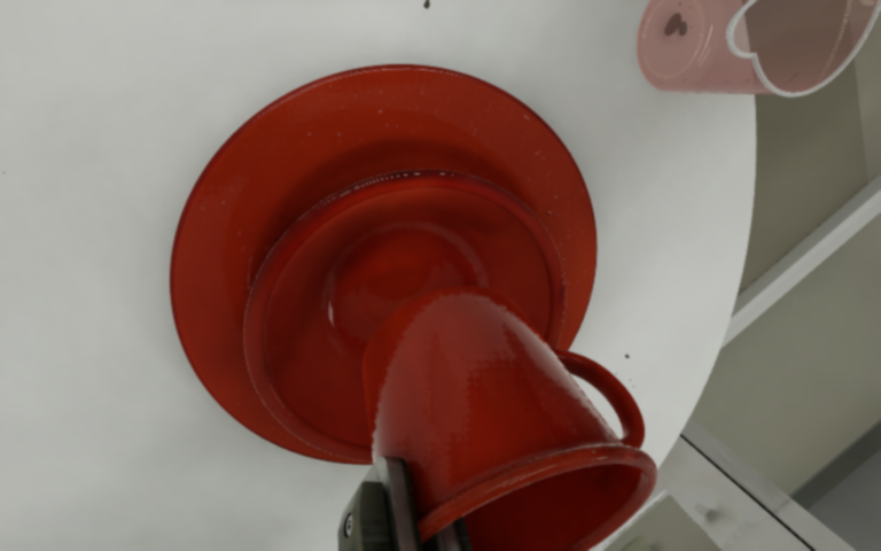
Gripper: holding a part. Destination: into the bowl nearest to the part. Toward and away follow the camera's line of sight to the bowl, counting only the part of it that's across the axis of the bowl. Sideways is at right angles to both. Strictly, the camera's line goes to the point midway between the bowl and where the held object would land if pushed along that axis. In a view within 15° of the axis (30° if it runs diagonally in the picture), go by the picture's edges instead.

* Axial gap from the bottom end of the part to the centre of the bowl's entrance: 1.72 cm
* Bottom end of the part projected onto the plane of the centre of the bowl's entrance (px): (436, 332)
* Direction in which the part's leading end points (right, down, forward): [-0.28, -0.57, 0.77]
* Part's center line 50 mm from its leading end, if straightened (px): (487, 427)
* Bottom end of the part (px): (446, 350)
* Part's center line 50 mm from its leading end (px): (486, 448)
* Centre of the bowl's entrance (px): (424, 336)
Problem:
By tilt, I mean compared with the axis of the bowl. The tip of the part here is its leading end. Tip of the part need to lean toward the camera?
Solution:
No
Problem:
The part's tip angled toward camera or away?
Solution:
toward
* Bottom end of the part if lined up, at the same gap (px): (433, 355)
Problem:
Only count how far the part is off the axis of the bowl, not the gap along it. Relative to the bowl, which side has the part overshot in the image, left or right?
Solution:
Right
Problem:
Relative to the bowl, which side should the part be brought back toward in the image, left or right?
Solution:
Left
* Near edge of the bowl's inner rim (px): (355, 202)
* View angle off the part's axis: 50.0°
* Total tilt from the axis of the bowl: 13.6°
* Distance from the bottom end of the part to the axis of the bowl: 0.65 cm
